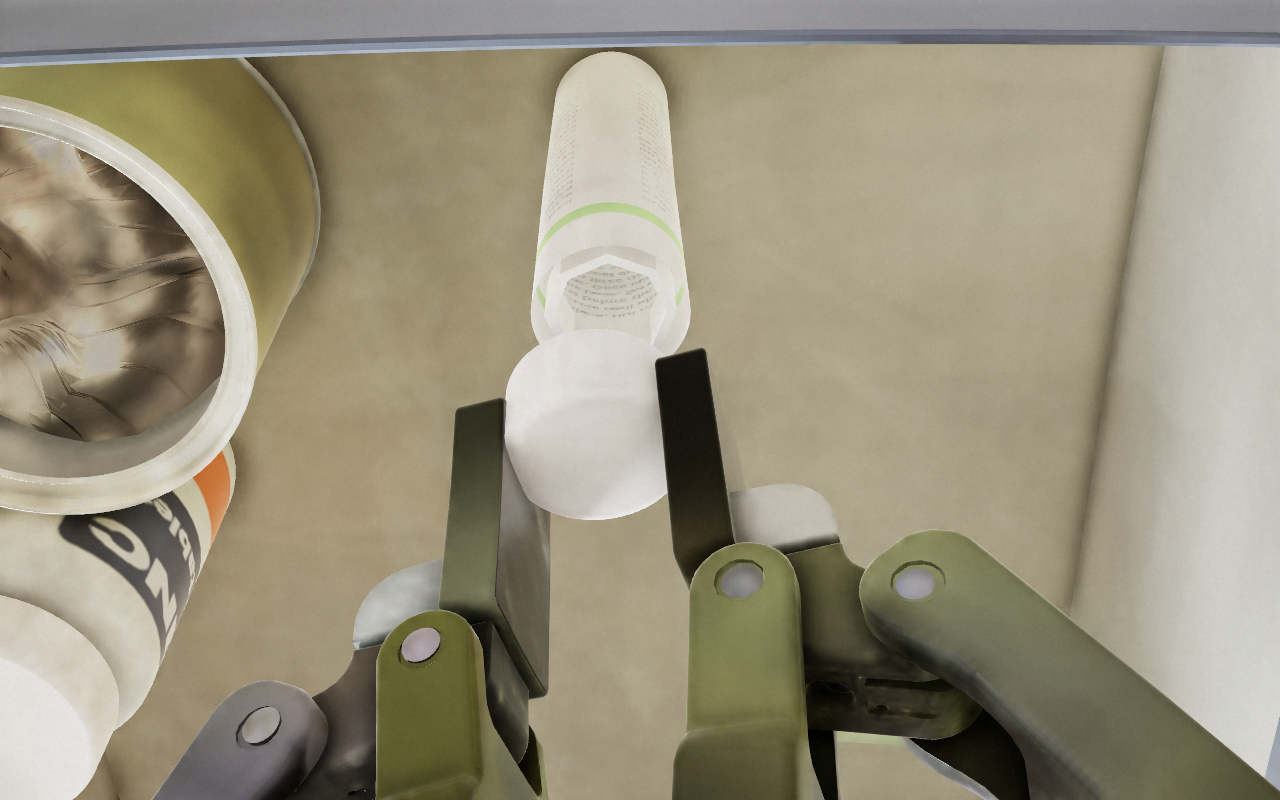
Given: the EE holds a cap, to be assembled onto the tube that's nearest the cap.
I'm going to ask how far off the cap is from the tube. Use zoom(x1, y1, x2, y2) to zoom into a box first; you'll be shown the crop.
zoom(450, 140, 770, 460)
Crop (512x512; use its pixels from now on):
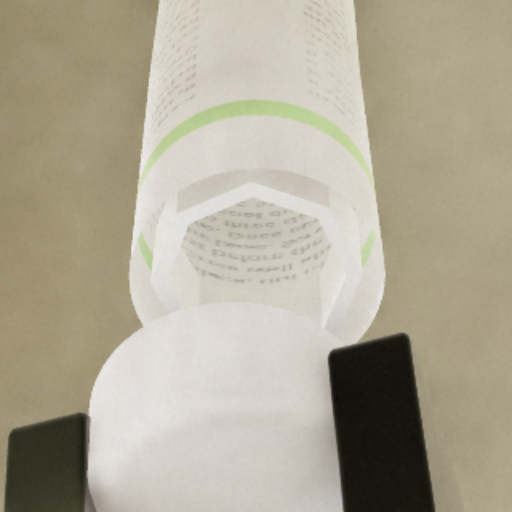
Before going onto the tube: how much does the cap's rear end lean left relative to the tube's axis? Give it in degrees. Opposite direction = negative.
-2
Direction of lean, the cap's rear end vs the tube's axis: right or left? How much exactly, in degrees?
2 deg right
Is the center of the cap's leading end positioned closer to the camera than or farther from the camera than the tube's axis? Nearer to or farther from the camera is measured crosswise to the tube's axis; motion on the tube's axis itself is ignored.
farther
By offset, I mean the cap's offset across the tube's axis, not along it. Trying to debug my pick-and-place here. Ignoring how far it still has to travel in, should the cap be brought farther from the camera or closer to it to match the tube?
Closer
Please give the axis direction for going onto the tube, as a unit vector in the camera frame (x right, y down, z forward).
[-0.01, -0.52, 0.85]
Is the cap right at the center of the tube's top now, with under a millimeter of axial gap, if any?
no
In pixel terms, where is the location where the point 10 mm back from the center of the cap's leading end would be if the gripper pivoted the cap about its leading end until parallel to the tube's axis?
[228, 474]
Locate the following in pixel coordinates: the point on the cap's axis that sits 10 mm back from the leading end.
[232, 482]
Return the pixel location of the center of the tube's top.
[257, 278]
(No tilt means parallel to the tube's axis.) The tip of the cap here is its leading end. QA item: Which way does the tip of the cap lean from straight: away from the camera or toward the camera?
The tip leans 5° toward the camera.
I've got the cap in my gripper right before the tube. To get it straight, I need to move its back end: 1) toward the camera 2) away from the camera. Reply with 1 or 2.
1
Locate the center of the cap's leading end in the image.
[230, 412]
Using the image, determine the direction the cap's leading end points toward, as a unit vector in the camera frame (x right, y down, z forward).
[-0.05, -0.59, 0.80]
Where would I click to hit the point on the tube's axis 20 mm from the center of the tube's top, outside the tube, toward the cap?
[255, 388]
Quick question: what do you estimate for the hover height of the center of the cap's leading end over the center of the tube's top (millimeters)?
15.0
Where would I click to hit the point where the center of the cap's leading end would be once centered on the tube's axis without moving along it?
[255, 359]
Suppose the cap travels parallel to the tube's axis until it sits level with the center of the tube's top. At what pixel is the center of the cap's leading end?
[233, 329]
